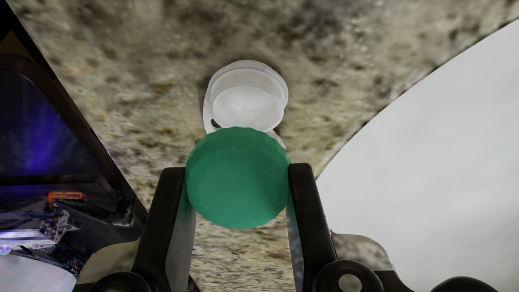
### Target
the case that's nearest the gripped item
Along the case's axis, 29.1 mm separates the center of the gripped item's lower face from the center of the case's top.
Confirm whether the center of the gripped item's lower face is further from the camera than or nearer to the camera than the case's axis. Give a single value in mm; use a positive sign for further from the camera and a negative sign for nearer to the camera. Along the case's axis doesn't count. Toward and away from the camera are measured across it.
-4.1
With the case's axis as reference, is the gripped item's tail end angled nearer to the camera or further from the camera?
Nearer
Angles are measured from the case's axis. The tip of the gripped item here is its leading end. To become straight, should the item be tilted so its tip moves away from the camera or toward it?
It should be tilted so its tip moves toward the camera.
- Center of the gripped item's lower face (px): (239, 173)
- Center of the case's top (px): (246, 111)
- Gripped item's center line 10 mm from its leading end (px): (237, 193)
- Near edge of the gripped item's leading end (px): (244, 125)
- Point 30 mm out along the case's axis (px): (239, 182)
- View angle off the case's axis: 47°
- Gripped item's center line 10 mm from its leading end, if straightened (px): (236, 202)
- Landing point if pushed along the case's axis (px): (246, 103)
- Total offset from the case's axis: 4.1 mm
